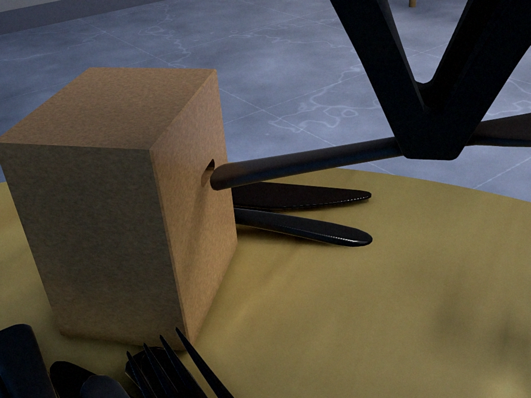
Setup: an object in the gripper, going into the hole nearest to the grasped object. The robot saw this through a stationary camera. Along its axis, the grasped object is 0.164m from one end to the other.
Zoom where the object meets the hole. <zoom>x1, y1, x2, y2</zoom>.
<zoom>160, 70, 380, 290</zoom>
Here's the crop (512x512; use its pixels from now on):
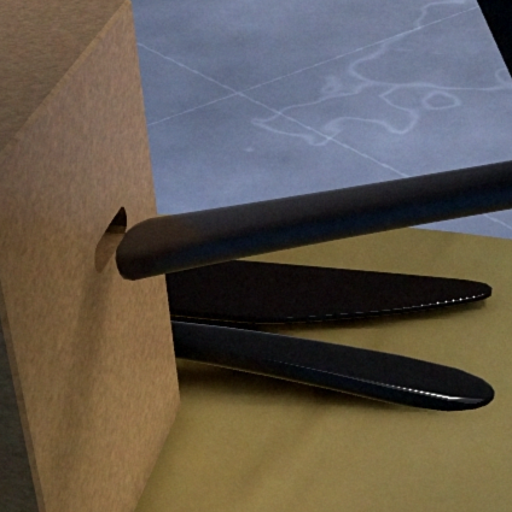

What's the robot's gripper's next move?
Swing the object's tail end 12 degrees toward the bottom of the picture and 7 degrees away from the viewer, pivoting on its leading end. Move the object 1.6 mm toward the top of the picture and 4.8 mm away from the viewer. Then guide it straight in.

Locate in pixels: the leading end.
(126, 251)

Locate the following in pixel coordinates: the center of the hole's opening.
(111, 239)

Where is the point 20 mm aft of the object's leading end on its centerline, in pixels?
(259, 228)

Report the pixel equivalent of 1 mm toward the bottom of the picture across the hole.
6.9

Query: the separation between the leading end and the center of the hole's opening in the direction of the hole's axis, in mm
3.9

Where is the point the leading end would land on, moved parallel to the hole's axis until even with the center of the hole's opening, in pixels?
(99, 249)
